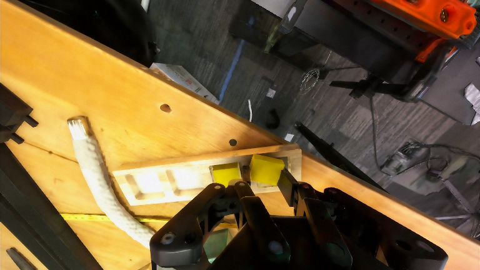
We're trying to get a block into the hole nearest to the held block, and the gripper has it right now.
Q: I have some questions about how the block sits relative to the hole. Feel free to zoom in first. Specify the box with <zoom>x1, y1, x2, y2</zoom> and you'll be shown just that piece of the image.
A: <zoom>210, 110, 320, 220</zoom>
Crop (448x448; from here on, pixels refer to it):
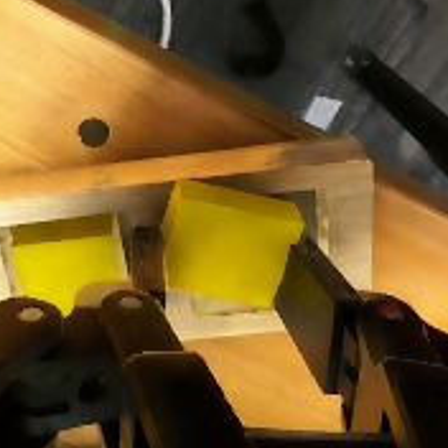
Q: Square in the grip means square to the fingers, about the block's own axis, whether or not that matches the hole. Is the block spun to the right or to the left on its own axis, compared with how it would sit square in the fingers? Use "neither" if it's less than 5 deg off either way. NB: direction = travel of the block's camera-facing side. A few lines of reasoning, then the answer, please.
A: Across its leading end, its midline runs from (161,219) to (278,244)
Square in the fingers, that would run from (160,229) to (281,234)
So it's rolled about 11° to the right
Final answer: Right
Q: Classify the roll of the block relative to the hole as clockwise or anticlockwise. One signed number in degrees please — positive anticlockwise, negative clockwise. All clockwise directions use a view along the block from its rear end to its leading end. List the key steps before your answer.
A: Across its leading end, its midline runs from (161,219) to (278,244)
Matched to the hole, that would run from (160,239) to (281,224)
So it's rolled about 22° clockwise
Final answer: -22
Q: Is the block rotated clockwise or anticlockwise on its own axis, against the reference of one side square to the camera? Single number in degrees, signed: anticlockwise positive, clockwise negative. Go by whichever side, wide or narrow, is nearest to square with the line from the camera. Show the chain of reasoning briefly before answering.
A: Across its leading end, its midline runs from (161,219) to (278,244)
Square to the camera, that would run from (162,246) to (280,216)
So it's rolled about 30° clockwise
Final answer: -30
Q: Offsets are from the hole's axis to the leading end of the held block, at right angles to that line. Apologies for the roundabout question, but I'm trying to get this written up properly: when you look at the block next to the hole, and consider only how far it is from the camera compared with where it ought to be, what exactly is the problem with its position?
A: It's too close to the camera
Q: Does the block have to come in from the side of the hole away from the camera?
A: No
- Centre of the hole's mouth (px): (256,255)
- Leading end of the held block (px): (220,232)
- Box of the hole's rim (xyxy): [177, 186, 330, 318]
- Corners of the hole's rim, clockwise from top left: (177,203), (327,186), (330,305), (191,318)
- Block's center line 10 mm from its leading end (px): (226,253)
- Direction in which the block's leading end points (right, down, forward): [0.00, -0.34, 0.94]
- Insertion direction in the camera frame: [0.03, -0.37, 0.93]
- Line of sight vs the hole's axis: 37 deg
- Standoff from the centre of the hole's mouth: 3.6 mm
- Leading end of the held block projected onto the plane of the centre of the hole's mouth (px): (219,224)
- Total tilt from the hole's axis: 2 deg
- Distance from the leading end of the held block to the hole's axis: 14.6 mm
